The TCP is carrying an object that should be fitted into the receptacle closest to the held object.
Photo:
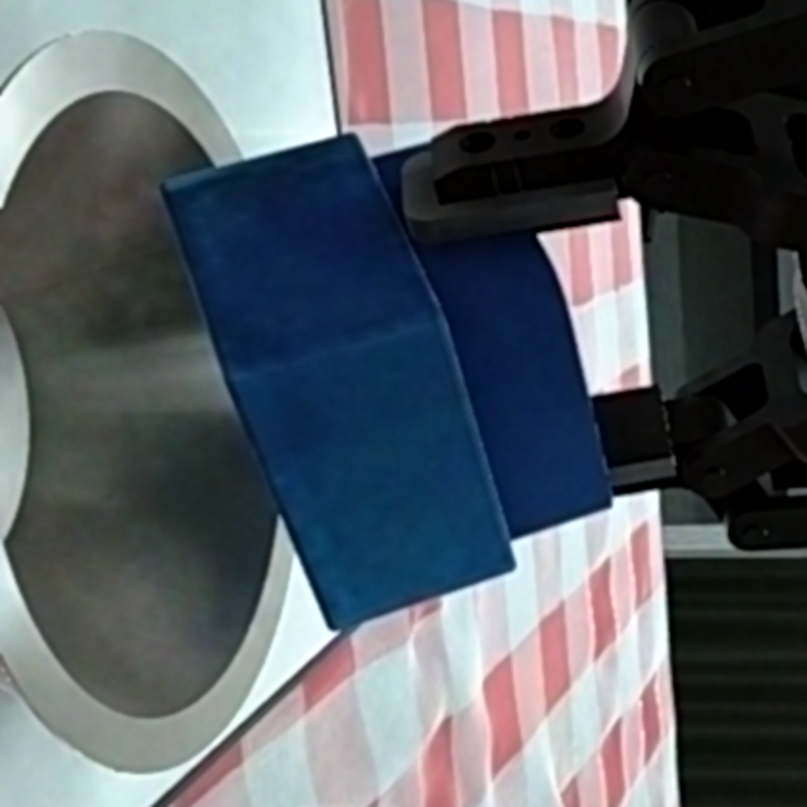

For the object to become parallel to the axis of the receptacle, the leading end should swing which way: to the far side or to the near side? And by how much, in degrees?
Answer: 22° to the far side

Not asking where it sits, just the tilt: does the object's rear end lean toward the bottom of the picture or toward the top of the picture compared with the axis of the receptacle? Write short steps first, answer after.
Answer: Leading end at (244, 411)
50 mm back along its center line: (503, 333)
If it were straight, that would be at (508, 411)
The difference has a component of 79.9 px toward the top of the picture
At about 5.31 px/mm, that's 79.9 / 5.31 = 15.0 mm
Its rear end leans asin(15.0 / 50) = 17° that way, so its leading end points toward the bottom of the picture
=> up

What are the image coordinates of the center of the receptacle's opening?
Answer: (155, 410)

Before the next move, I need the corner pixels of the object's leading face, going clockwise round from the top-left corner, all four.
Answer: (155, 179), (261, 436), (330, 638), (222, 380)

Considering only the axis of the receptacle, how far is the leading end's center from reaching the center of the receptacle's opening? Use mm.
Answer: 17.2 mm

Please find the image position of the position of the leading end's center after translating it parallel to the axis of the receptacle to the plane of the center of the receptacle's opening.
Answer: (154, 412)
